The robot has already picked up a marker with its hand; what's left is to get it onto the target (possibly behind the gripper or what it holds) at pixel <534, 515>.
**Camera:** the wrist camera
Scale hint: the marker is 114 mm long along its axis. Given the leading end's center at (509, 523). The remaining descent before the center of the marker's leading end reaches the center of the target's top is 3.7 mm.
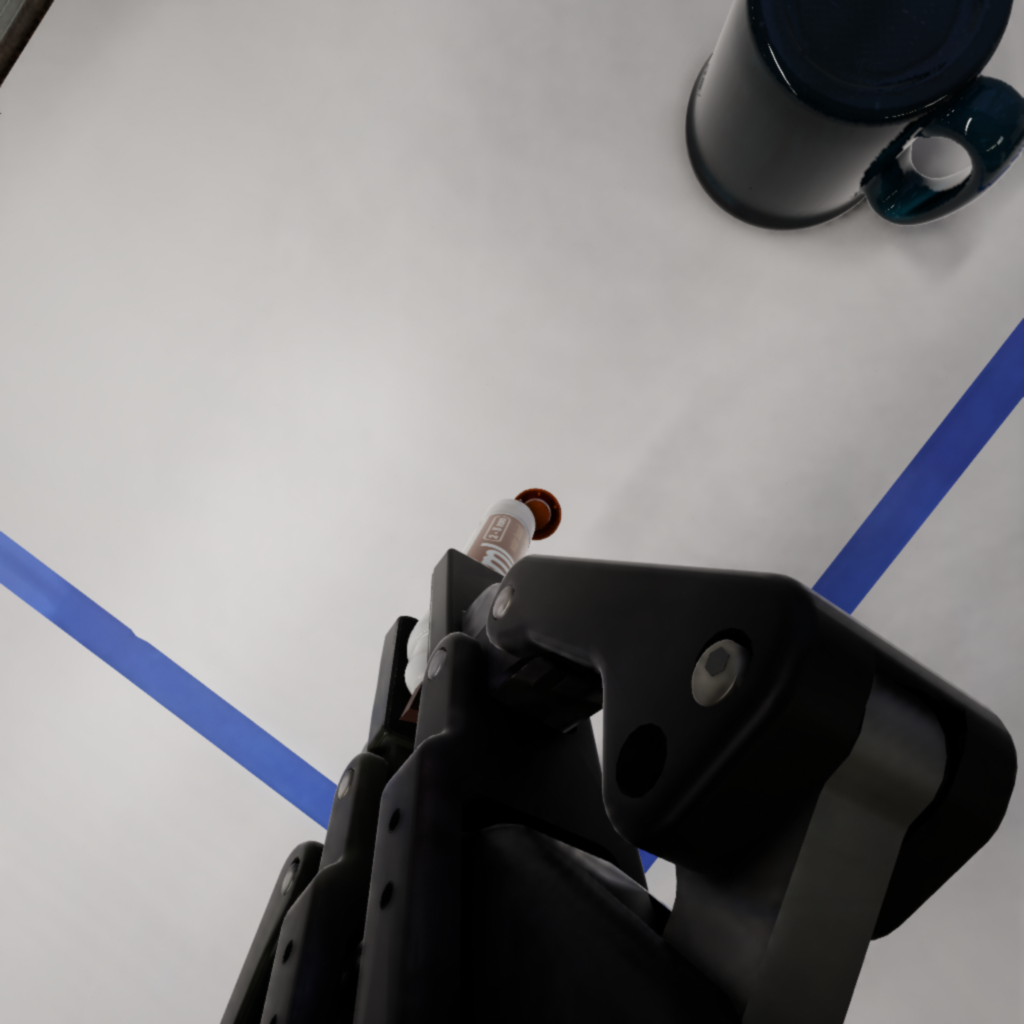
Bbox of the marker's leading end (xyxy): [483, 498, 535, 548]
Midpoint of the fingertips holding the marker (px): (456, 611)
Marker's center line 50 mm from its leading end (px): (482, 580)
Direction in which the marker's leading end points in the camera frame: [0.14, -0.28, 0.95]
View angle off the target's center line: 3 degrees
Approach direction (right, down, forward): [0.05, -0.04, 1.00]
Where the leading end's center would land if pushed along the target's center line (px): (510, 522)
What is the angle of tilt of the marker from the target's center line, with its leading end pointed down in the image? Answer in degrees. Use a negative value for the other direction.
-14
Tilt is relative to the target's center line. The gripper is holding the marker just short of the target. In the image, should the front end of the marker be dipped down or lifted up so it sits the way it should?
down
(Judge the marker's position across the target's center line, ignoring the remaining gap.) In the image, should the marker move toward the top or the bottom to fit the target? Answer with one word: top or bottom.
top
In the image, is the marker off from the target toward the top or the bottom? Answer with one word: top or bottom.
bottom
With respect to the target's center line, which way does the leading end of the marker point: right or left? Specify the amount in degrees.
Right, 5 degrees
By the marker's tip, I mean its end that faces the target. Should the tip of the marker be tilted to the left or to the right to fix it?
The tip should be tilted to the left.
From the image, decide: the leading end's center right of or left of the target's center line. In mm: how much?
Left, 8.5 mm
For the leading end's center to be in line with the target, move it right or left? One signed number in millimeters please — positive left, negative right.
-8.5
